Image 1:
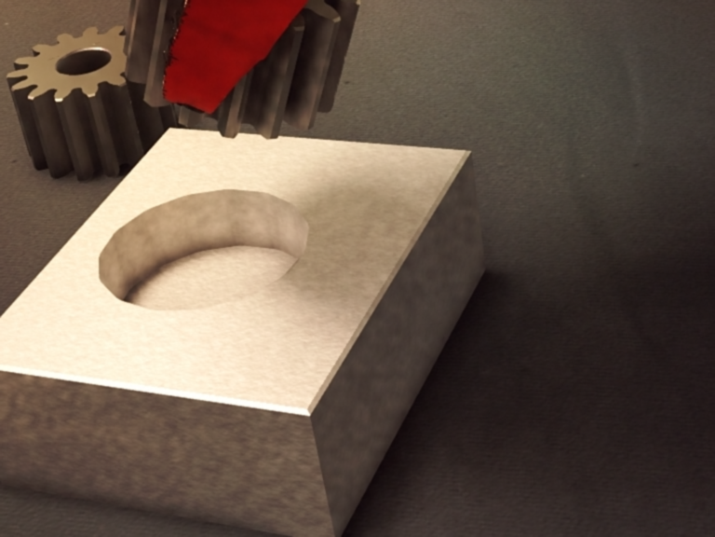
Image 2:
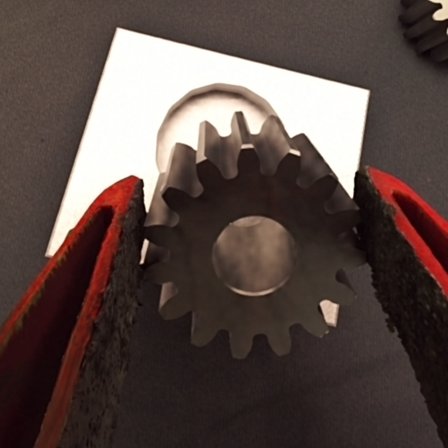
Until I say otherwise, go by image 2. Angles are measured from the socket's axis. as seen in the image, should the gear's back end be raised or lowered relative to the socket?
it should be raised.
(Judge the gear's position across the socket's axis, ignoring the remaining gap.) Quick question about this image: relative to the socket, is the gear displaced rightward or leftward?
It's displaced rightward.
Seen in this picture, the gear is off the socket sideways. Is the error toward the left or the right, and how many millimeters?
Toward the right, 1.7 mm
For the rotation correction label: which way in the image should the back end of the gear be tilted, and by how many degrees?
Right, 3°
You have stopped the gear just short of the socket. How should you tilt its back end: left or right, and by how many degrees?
Right, 3°
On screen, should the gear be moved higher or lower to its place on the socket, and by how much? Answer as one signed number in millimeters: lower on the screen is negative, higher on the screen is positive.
+13.0 mm
